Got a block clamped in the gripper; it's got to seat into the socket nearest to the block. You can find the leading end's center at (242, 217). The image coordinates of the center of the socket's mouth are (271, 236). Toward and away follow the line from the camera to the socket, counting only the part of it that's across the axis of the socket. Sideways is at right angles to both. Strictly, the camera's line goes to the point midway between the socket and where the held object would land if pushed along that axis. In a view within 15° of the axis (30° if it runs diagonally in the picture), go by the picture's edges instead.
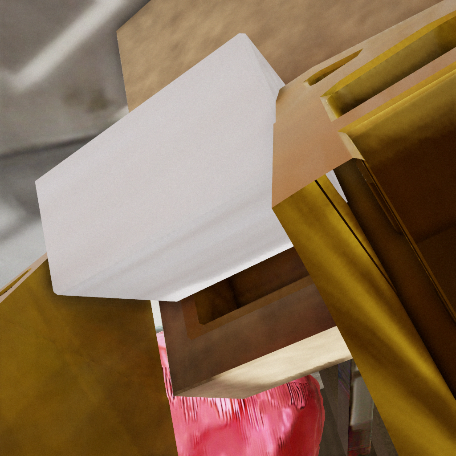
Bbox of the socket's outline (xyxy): [181, 140, 394, 326]
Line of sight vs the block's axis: 30°
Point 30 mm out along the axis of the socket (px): (159, 161)
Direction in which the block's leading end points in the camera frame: [0.48, 0.18, 0.86]
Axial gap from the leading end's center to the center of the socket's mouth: 6 mm
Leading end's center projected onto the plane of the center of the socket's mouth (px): (261, 229)
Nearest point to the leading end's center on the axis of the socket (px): (253, 224)
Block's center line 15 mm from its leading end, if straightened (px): (189, 181)

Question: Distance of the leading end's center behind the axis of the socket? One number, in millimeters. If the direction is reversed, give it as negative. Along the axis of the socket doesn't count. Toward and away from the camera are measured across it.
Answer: 3

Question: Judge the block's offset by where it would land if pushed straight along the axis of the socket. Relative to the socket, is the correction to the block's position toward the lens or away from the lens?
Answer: Toward the lens

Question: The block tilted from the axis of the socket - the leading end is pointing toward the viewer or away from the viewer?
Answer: Away

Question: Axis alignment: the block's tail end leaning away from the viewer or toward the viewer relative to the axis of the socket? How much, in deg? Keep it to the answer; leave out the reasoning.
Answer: 9° toward

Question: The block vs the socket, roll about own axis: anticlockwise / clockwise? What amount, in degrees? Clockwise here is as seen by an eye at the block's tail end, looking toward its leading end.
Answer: 1° clockwise

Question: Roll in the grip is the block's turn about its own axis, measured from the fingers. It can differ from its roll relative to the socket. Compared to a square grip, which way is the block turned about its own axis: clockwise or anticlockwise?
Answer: Clockwise

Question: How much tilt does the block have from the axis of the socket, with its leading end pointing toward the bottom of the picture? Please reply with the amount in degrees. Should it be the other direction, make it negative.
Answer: -5

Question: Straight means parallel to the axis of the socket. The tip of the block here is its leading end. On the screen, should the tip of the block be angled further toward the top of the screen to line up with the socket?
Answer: No
